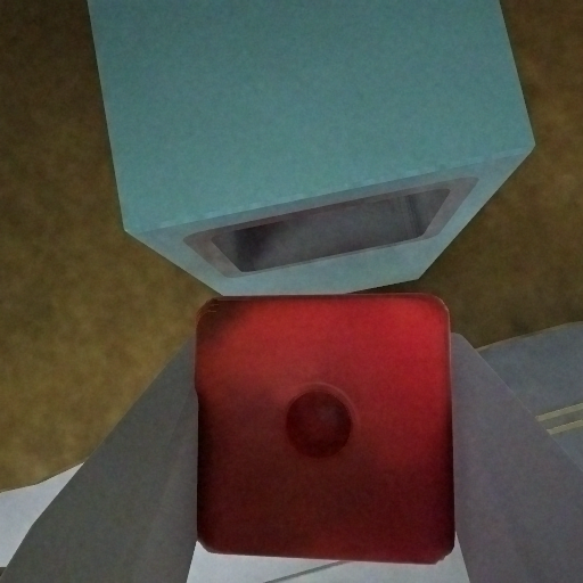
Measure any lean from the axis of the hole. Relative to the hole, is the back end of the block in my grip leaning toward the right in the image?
No
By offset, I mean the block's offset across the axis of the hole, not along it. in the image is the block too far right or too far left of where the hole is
too far left
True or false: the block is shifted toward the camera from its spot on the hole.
True
